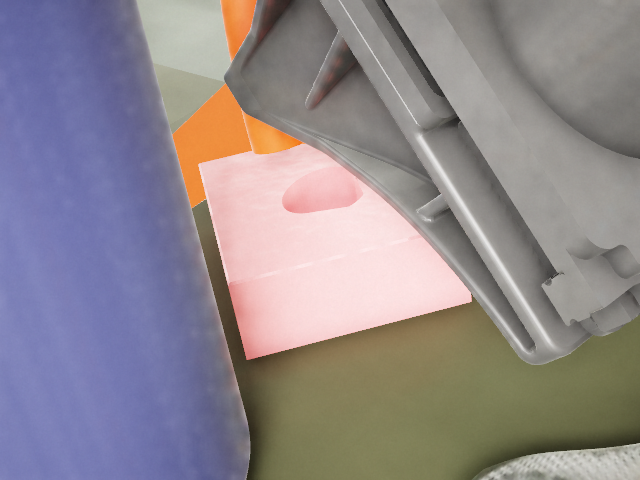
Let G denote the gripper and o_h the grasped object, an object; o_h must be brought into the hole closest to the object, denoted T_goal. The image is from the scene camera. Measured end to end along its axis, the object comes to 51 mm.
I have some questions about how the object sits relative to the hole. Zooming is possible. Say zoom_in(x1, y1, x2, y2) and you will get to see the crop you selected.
zoom_in(200, 90, 390, 280)
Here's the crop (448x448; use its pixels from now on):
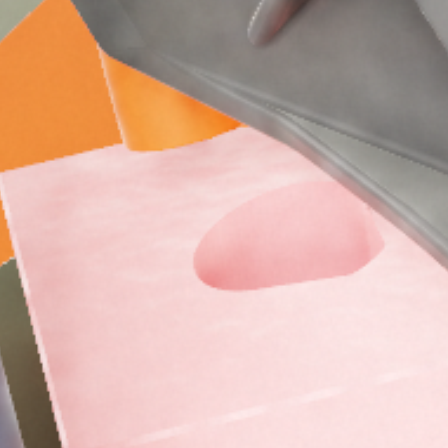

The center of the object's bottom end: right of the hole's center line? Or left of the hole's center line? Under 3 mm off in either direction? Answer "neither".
left

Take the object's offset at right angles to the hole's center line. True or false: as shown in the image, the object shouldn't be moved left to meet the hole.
True

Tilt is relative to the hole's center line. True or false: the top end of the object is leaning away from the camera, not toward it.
True

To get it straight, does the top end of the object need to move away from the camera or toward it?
Toward
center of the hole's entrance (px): (286, 236)

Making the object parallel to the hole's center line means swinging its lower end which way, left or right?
left

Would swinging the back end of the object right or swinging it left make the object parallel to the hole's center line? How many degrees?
right, 3 deg
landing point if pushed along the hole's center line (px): (232, 230)
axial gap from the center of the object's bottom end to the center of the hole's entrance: 15 mm

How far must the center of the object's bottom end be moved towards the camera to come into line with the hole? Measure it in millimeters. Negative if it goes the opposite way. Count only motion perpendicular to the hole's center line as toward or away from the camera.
4
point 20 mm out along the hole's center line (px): (261, 90)
